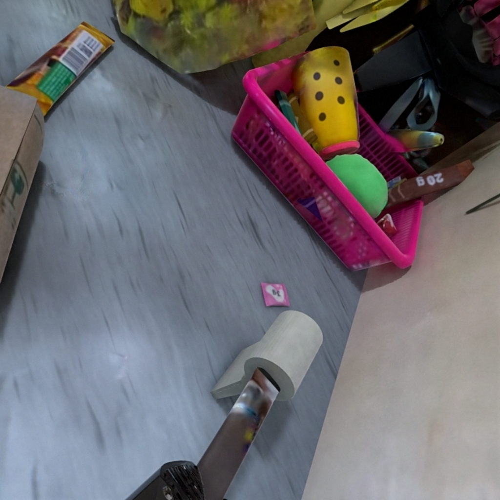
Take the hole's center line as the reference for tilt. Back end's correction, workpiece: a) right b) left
b
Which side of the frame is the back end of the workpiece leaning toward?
Right
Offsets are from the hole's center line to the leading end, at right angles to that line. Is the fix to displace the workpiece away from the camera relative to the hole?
Yes
